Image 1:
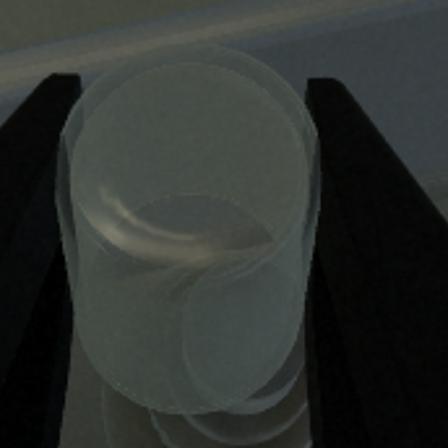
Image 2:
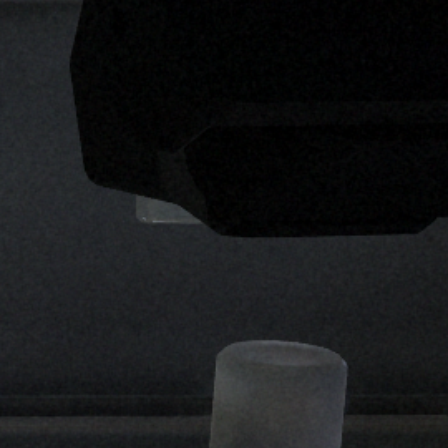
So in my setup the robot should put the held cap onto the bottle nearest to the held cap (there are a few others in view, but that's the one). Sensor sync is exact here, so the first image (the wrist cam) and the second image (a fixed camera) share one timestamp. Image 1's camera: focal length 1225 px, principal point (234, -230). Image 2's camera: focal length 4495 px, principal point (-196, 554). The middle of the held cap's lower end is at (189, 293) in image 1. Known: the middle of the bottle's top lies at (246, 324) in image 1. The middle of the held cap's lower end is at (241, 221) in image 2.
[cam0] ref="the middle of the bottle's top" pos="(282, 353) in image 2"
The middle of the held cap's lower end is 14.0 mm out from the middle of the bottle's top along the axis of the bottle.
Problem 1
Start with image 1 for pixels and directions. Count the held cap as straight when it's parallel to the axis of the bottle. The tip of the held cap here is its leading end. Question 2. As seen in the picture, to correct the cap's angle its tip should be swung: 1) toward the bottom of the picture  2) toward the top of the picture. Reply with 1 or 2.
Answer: 2
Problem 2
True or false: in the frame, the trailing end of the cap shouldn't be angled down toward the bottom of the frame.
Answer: False
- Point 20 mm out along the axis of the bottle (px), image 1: (253, 282)
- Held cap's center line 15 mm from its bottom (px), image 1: (189, 221)
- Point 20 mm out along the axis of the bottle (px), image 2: (298, 163)
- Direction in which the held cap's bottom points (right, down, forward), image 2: [0.01, 1.00, 0.08]
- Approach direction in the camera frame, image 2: [-0.05, 0.96, 0.27]
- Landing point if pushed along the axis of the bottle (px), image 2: (230, 354)
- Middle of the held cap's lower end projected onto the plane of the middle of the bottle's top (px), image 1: (189, 322)
